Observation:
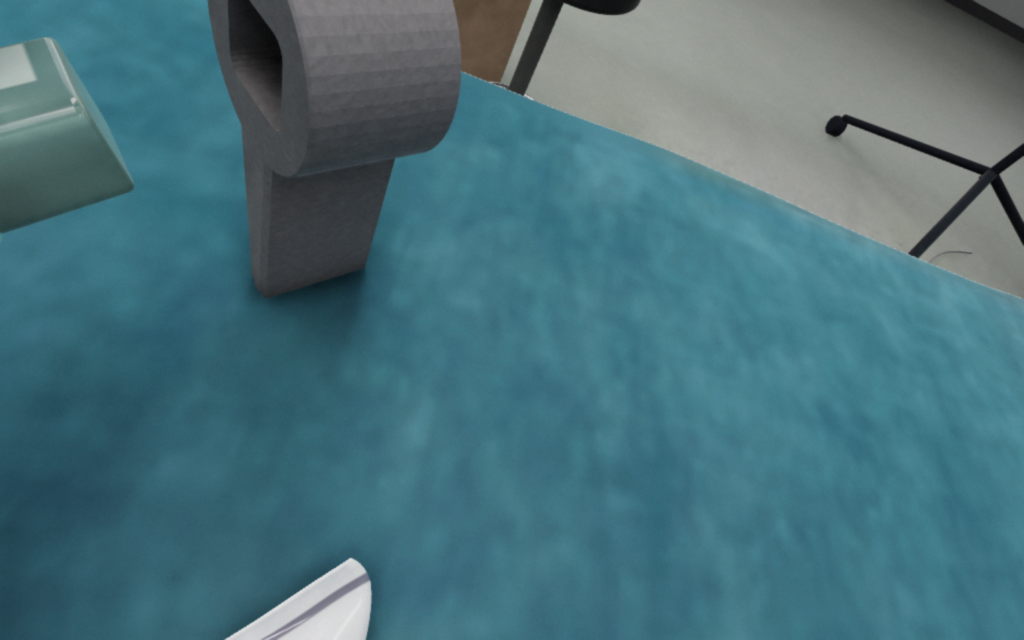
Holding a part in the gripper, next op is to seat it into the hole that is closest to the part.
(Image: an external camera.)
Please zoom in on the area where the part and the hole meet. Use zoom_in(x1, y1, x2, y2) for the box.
zoom_in(0, 0, 490, 490)
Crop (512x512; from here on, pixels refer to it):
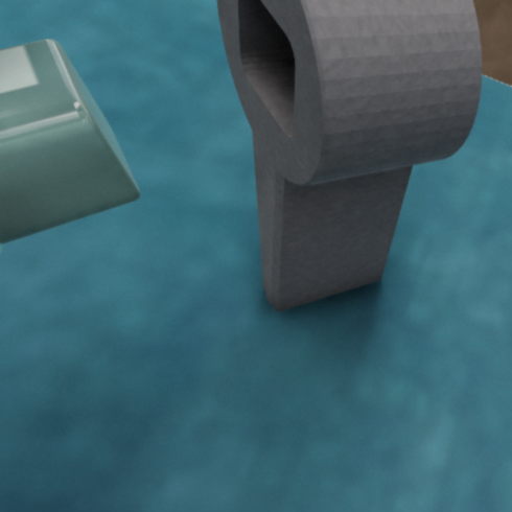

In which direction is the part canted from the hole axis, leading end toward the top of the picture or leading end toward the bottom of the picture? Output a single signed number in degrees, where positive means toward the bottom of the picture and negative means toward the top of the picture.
-10.1

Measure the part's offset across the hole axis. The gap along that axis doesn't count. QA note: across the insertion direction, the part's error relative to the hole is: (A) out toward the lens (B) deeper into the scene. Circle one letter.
A

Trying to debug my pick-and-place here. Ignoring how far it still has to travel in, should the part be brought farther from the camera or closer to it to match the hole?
Farther

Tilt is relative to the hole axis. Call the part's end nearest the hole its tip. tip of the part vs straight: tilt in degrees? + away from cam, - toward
-10.2°

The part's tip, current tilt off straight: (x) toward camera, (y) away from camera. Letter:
x

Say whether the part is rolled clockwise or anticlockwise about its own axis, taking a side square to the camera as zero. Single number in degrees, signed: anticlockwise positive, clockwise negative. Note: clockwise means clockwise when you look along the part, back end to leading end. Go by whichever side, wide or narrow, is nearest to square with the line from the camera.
-33.4

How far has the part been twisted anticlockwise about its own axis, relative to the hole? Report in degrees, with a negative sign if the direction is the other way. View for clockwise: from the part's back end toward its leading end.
5.2

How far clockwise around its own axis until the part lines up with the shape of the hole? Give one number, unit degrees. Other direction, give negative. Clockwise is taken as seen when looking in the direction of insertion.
5.2

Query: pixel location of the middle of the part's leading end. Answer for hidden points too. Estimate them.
[101, 120]

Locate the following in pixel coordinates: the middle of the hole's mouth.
[265, 59]

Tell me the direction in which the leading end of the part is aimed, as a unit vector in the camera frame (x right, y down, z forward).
[0.83, -0.43, 0.36]

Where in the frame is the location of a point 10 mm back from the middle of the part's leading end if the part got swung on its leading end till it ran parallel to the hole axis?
[23, 128]

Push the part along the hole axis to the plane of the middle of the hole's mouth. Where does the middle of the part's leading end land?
[297, 99]

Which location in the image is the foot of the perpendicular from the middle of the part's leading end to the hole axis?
[73, 72]

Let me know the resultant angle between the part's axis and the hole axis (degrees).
14.3
